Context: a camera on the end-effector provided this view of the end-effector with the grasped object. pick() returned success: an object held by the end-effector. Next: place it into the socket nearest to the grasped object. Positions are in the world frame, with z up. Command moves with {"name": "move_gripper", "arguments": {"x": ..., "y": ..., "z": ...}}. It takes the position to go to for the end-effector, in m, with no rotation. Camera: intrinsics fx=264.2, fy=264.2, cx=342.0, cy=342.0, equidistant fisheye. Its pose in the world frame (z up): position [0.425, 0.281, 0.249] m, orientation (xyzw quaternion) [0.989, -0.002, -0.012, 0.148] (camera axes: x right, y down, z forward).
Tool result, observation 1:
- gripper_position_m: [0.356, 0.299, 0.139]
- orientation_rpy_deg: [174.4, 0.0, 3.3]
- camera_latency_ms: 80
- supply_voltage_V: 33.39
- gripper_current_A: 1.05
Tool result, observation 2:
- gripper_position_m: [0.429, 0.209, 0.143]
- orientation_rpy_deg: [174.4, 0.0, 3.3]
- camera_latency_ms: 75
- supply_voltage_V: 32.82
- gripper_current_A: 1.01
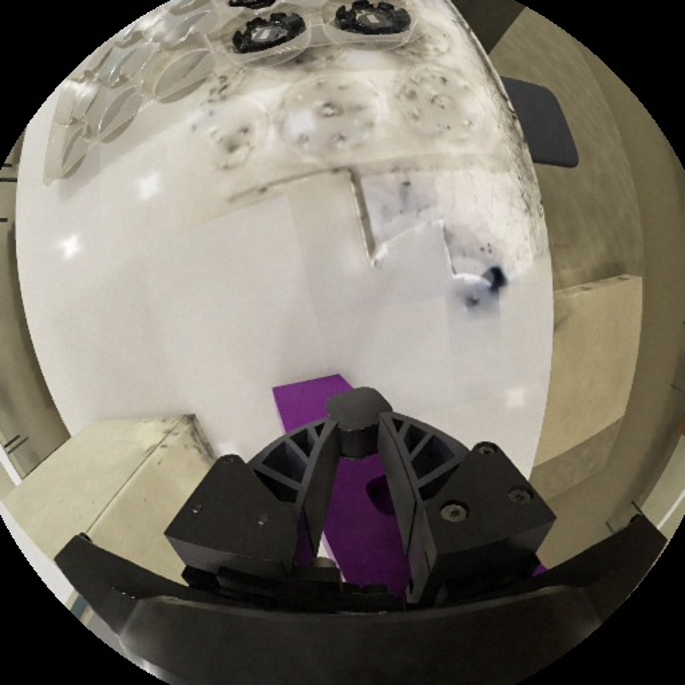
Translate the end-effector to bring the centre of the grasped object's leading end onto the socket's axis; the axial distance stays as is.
{"name": "move_gripper", "arguments": {"x": 0.446, "y": 0.210, "z": 0.157}}
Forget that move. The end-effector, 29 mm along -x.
{"name": "move_gripper", "arguments": {"x": 0.400, "y": 0.209, "z": 0.143}}
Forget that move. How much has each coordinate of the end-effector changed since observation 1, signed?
[0.073, -0.090, 0.004]
